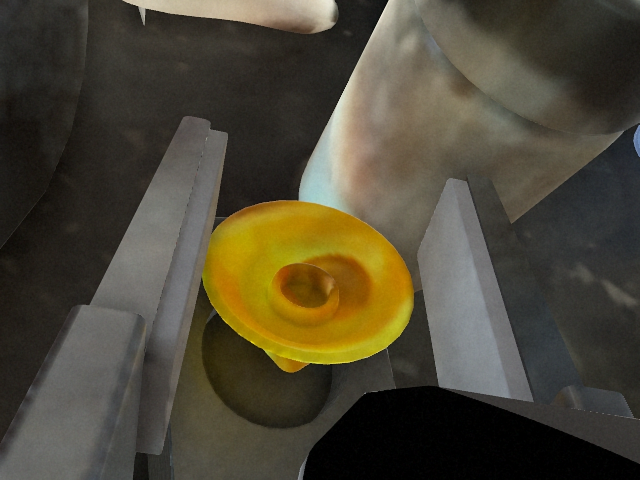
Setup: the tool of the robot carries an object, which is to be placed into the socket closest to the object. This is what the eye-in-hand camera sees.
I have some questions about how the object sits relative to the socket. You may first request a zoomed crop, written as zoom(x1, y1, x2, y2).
zoom(140, 170, 440, 470)
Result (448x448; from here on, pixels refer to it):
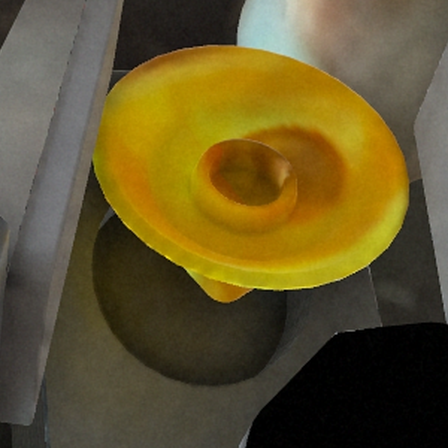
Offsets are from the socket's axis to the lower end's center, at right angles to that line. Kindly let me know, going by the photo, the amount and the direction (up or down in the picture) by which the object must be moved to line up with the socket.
Down, 2.2 mm
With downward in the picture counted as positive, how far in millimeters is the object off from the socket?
-2.2 mm
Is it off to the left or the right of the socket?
right
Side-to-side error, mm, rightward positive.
1.3 mm
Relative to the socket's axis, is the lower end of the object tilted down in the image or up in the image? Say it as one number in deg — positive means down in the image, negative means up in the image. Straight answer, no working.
18
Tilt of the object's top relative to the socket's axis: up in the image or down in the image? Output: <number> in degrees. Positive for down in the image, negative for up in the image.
-18
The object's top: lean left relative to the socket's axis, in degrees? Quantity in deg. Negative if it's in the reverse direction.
5
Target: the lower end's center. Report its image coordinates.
[226, 242]
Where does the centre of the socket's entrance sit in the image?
[206, 269]
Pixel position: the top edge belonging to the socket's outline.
[209, 164]
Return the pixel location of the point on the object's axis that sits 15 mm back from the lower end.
[251, 162]
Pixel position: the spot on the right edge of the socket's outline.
[313, 281]
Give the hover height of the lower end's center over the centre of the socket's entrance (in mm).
4.7 mm
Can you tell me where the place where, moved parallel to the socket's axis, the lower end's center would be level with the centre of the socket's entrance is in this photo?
[216, 254]
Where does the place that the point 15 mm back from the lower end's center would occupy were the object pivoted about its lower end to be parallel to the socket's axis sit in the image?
[265, 198]
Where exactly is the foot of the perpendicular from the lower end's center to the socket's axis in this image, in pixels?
[216, 257]
